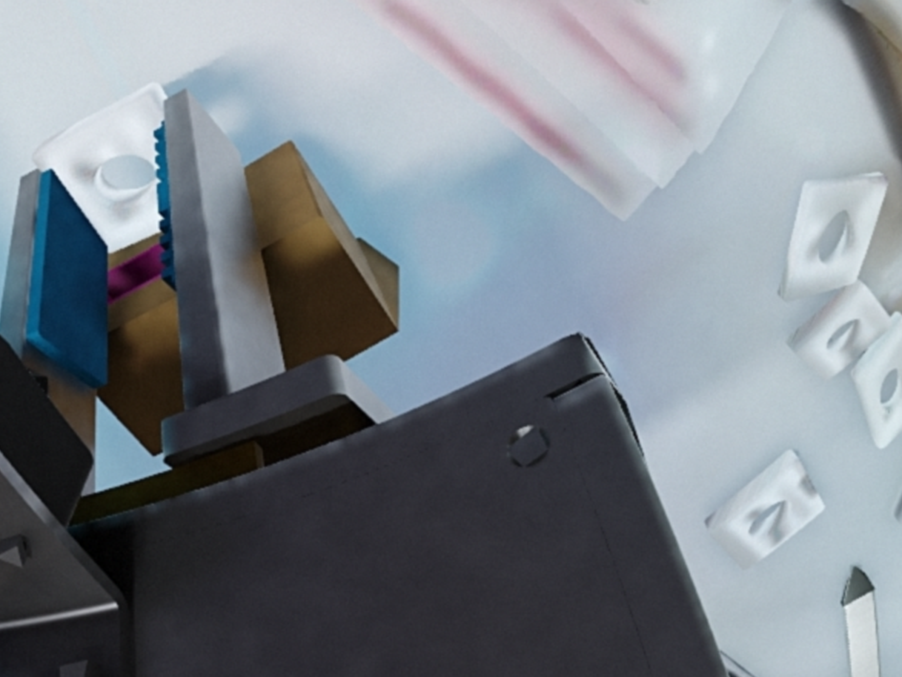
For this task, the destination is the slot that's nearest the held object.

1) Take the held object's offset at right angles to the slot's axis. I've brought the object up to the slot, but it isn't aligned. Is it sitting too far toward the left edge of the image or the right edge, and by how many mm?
The right edge, 4.3 mm
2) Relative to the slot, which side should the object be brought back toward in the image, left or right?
Left
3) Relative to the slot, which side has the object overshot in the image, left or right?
Right
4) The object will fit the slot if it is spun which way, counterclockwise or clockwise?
counterclockwise
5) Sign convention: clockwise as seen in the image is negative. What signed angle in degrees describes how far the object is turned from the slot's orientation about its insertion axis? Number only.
-14
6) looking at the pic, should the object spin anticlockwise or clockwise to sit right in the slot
anticlockwise
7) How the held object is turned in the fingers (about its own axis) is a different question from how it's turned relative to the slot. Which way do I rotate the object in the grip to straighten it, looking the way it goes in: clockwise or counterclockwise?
counterclockwise
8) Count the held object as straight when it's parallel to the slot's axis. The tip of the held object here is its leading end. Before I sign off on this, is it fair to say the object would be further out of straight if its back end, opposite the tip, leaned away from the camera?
Yes
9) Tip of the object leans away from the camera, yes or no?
No
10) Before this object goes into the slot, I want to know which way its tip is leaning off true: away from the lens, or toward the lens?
Toward the lens
